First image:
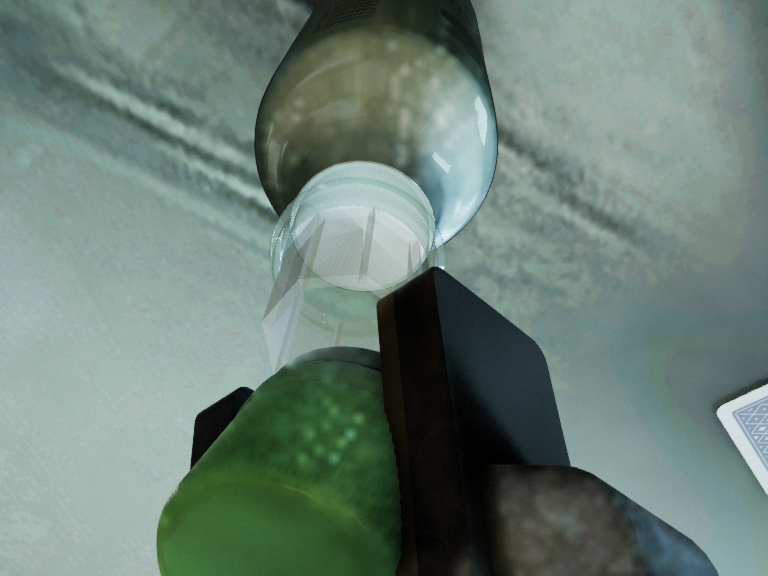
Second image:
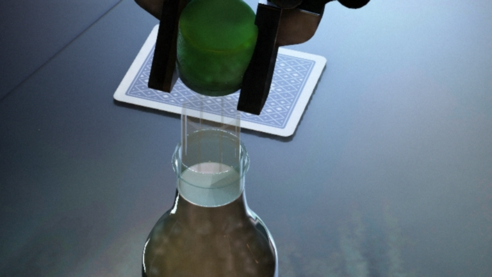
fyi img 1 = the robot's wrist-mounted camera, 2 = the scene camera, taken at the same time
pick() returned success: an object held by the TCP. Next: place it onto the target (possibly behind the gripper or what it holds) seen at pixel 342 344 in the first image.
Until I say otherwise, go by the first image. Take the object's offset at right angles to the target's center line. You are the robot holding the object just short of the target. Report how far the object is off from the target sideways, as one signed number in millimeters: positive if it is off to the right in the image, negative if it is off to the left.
+3.9 mm
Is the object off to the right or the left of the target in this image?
The right
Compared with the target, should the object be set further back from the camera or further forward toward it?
Further forward
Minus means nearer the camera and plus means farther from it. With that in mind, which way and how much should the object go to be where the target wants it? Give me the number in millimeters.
-3.0 mm
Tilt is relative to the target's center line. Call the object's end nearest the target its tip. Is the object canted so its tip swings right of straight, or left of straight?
Right
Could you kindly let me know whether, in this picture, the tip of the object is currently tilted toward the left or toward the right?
The tip is tilted toward the right.
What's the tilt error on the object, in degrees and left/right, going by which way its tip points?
15° right
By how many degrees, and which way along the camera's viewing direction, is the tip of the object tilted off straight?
4° away from the camera
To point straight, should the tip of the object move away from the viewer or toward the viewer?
toward
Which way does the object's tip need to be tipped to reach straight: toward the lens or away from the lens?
Toward the lens, by 4°.
